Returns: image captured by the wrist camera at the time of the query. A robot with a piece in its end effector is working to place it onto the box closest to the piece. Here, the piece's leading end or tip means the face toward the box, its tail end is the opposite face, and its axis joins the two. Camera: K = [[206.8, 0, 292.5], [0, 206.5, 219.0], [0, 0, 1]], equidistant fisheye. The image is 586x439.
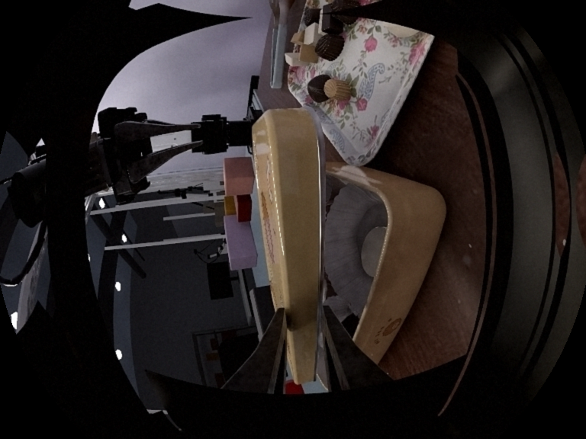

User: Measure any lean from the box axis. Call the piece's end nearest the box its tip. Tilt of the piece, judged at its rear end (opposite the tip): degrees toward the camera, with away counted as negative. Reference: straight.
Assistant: -8.6°
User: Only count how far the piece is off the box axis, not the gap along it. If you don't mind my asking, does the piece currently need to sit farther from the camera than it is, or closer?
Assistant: farther
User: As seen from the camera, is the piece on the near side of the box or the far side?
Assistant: near
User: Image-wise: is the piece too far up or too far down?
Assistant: Too far up
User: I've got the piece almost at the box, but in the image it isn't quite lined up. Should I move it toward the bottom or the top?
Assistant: bottom
